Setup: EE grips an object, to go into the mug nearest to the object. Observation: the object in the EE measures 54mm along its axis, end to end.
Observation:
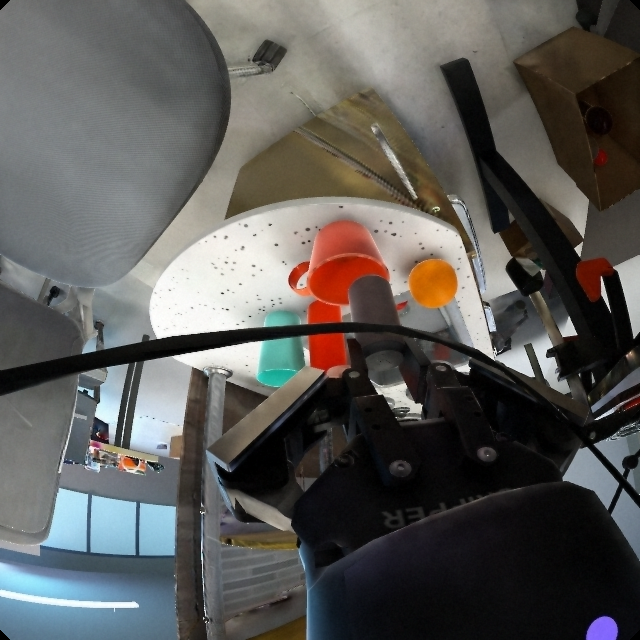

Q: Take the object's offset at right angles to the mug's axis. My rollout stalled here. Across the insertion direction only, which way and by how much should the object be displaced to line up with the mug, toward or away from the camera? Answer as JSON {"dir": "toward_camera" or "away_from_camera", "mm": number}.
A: {"dir": "away_from_camera", "mm": 10.8}
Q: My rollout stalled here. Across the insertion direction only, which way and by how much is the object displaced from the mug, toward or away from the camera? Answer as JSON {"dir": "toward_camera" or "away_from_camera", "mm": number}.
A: {"dir": "toward_camera", "mm": 10.8}
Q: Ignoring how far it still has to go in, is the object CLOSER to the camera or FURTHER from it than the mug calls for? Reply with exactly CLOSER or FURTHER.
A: CLOSER
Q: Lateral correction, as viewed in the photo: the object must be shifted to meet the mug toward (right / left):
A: Left
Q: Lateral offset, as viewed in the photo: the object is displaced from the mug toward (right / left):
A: Right
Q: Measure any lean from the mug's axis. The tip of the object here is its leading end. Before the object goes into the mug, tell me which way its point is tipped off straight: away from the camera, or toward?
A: Away
